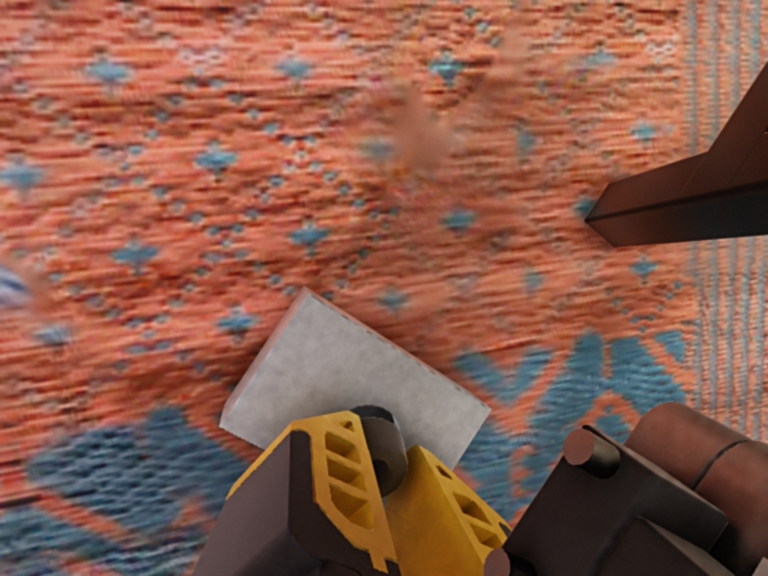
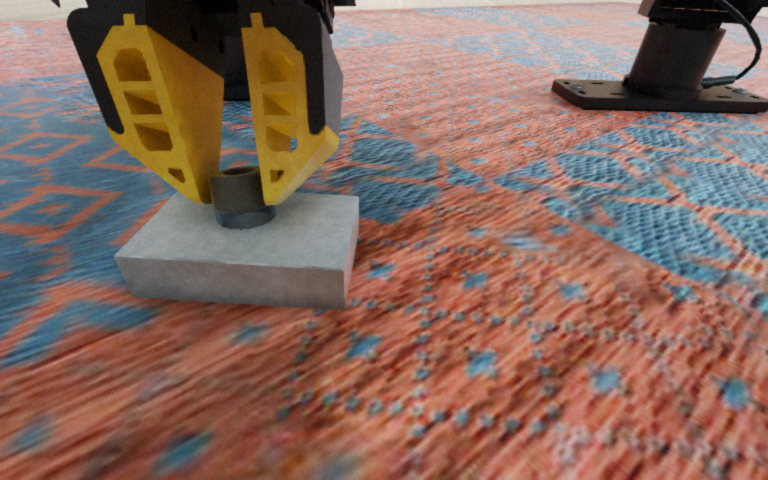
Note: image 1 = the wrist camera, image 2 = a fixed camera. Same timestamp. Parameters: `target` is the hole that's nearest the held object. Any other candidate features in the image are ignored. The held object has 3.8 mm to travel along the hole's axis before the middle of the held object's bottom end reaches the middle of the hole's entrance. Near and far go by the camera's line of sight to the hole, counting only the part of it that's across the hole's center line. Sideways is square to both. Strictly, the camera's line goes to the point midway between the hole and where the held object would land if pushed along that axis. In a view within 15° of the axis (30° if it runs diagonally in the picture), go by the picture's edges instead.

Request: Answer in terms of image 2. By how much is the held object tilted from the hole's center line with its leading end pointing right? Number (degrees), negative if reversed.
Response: 1

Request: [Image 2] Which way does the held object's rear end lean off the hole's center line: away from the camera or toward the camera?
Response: away

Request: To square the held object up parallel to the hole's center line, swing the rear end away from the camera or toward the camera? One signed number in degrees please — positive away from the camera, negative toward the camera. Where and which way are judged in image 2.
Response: -15
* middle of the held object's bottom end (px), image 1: (366,445)
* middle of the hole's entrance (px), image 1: (365,440)
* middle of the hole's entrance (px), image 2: (246,211)
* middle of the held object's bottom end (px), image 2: (245,204)
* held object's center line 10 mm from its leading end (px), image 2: (240,180)
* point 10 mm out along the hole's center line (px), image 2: (242,191)
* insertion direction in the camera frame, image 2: [-0.04, 0.81, 0.59]
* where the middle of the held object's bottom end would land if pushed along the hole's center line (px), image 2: (247,211)
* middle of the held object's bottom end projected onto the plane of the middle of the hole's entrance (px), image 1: (364,440)

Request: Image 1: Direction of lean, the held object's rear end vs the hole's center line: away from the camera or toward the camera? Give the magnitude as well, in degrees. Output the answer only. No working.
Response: away, 13 deg

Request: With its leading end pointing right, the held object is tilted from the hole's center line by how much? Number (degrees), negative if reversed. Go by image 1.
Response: 7

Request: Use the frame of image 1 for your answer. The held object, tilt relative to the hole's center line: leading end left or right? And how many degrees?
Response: right, 7 deg
